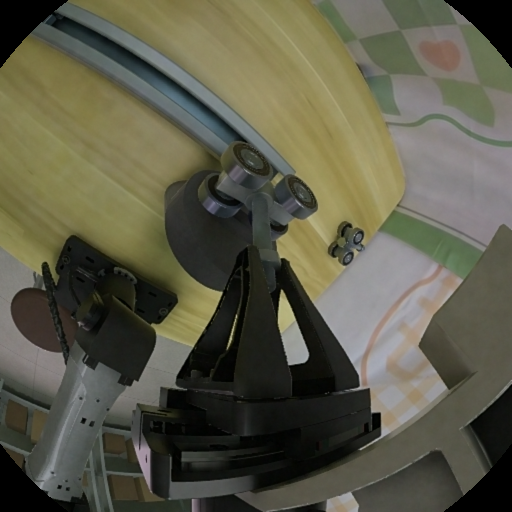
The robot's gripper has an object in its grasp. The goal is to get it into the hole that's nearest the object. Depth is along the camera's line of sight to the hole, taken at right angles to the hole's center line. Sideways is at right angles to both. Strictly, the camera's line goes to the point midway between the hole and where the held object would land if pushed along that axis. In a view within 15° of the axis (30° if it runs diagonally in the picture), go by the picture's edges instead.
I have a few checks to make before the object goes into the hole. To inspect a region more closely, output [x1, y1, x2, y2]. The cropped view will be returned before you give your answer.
[90, 170, 310, 390]
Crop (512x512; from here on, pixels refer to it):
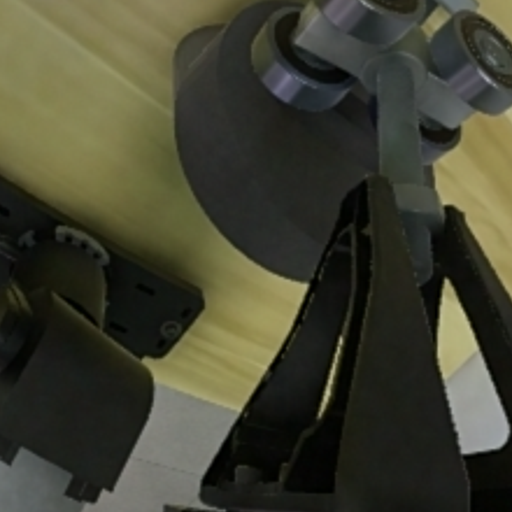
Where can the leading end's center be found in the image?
[354, 97]
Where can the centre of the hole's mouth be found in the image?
[344, 118]
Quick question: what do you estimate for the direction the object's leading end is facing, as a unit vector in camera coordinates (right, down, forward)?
[-0.59, 0.42, 0.69]
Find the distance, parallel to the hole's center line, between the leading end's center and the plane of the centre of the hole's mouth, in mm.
27.1 mm
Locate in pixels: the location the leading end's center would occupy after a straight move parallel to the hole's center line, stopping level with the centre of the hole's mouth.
[304, 132]
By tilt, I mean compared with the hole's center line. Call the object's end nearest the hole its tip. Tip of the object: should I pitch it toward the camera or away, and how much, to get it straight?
Toward, 8°
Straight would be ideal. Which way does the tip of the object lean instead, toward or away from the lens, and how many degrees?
Away from the lens, 8°
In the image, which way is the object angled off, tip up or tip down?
Tip down
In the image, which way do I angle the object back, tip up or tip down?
Tip up
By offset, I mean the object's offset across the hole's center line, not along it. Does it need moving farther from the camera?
Yes.
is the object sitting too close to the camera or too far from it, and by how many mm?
too close to the camera, 27.6 mm
